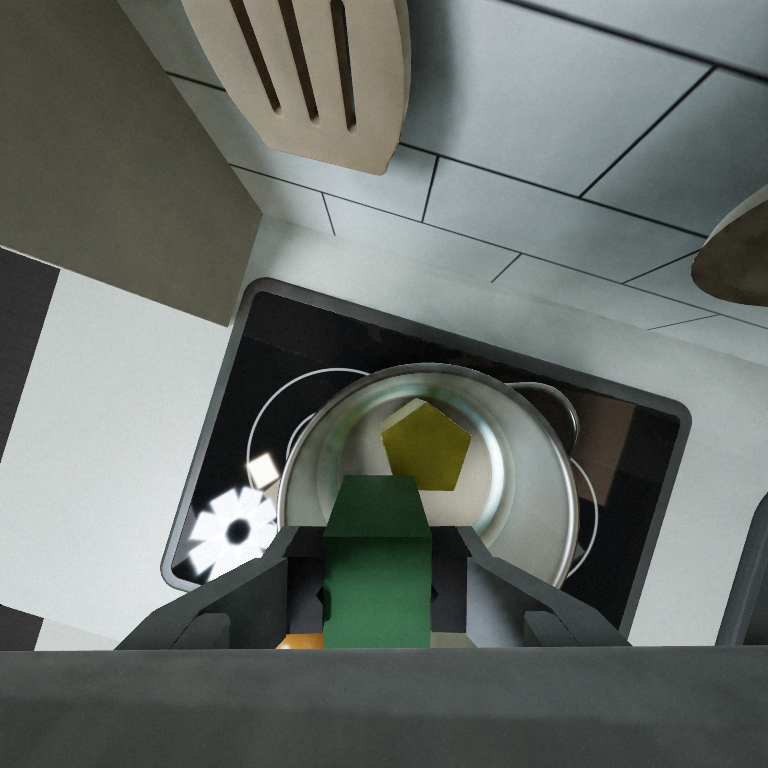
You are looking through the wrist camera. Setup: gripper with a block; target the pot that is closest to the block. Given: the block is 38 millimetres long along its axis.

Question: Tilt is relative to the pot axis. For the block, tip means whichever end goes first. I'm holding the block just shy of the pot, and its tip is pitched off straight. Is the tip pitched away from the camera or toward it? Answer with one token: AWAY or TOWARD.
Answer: TOWARD
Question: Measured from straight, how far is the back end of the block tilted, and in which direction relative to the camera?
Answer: 3°, away from the camera
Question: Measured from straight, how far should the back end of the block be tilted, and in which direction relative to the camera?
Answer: 3°, toward the camera
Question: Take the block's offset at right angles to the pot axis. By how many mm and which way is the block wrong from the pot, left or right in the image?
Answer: 19.4 mm left
